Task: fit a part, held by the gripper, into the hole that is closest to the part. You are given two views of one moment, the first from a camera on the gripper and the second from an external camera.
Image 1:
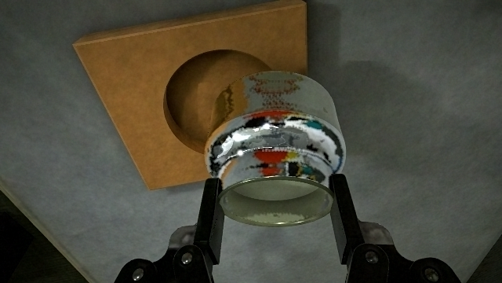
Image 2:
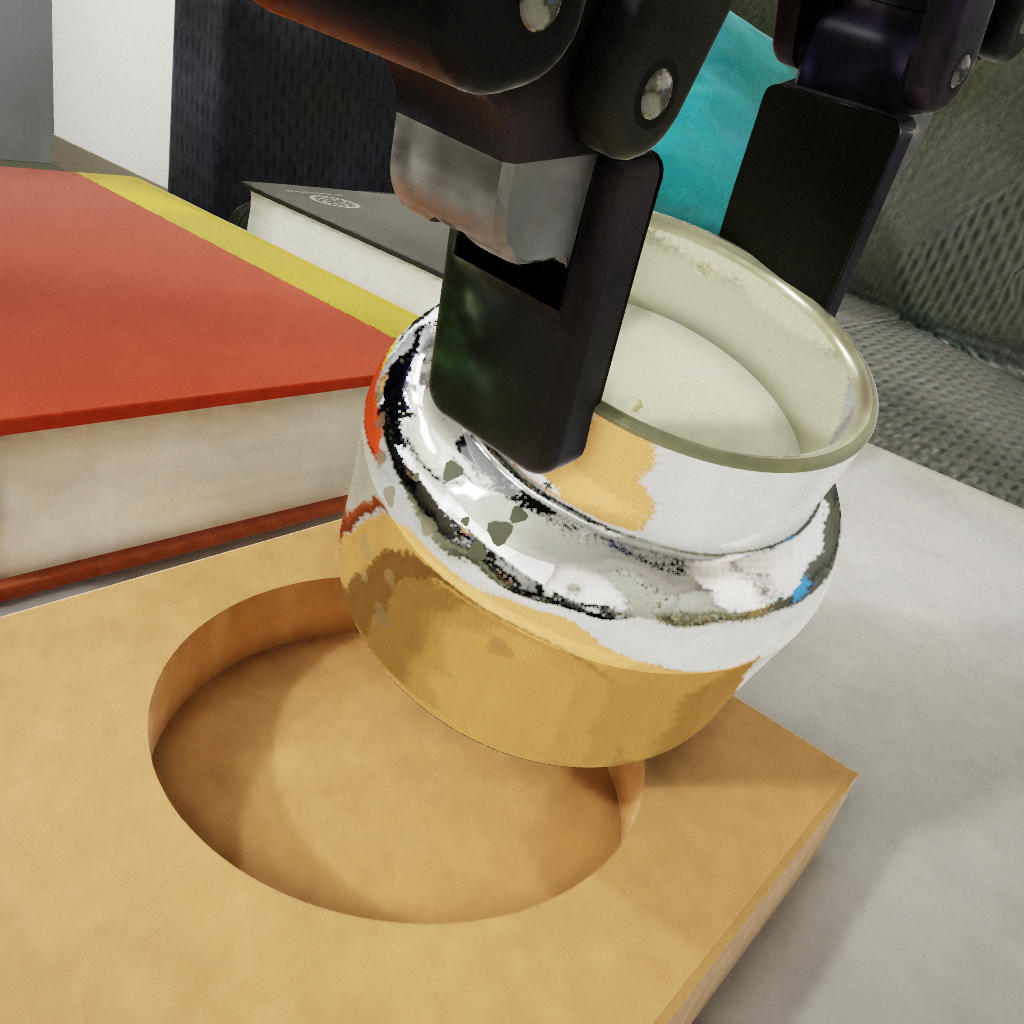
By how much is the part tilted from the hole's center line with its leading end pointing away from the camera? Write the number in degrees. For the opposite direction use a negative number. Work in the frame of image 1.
-16
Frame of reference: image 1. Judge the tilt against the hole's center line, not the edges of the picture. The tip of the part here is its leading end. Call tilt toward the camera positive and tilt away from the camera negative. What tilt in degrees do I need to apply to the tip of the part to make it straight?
-16°
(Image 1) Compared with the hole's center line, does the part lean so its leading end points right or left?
right
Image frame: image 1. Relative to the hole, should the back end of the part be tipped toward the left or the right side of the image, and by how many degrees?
Toward the right side, 11 degrees
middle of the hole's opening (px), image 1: (225, 110)
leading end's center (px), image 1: (272, 116)
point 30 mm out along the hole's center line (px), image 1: (228, 134)
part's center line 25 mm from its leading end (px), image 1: (273, 147)
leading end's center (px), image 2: (541, 583)
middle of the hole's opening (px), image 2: (409, 709)
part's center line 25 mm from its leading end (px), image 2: (588, 494)
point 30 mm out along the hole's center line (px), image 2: (440, 563)
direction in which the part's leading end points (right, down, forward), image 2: [-0.30, 0.66, 0.69]
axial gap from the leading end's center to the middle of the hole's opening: 16.8 mm
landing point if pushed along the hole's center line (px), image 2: (522, 654)
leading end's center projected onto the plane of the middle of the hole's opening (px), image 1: (268, 104)
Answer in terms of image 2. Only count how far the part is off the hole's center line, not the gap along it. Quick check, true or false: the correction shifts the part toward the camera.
True
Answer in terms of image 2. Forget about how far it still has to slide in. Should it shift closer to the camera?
Yes
